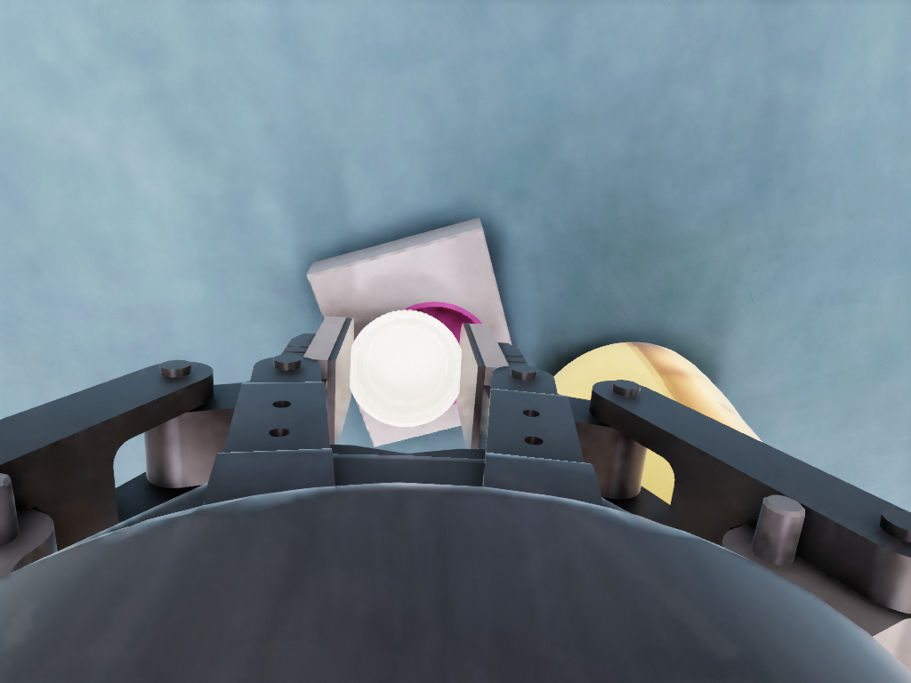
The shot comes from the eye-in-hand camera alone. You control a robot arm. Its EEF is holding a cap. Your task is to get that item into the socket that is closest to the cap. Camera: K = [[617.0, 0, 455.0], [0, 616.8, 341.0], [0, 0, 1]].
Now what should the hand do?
Swing the cap's back end 19 degrees away from the viewer, pivoting on its leading end. Shift the cap 0.0077 m to the right and 0.0017 m away from the viewer. Then push it straight in.
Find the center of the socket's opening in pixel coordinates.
(434, 356)
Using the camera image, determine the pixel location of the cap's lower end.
(406, 363)
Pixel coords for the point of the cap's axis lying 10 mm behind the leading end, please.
(406, 369)
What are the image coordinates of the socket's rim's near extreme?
(435, 306)
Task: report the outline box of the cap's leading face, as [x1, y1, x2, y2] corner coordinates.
[352, 309, 459, 415]
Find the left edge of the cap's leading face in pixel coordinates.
(351, 362)
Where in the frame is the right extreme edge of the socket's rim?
(488, 357)
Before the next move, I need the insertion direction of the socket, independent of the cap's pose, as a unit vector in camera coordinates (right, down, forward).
[-0.04, -0.43, 0.90]
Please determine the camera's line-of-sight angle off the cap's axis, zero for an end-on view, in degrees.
9
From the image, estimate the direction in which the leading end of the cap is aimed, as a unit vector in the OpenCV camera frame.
[-0.08, -0.12, 0.99]
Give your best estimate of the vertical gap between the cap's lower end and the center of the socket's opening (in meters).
0.0072
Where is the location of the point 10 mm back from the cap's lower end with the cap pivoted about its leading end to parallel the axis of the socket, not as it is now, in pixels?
(405, 381)
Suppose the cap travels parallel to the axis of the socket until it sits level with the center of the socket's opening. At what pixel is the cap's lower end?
(406, 351)
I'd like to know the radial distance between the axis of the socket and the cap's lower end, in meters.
0.0079
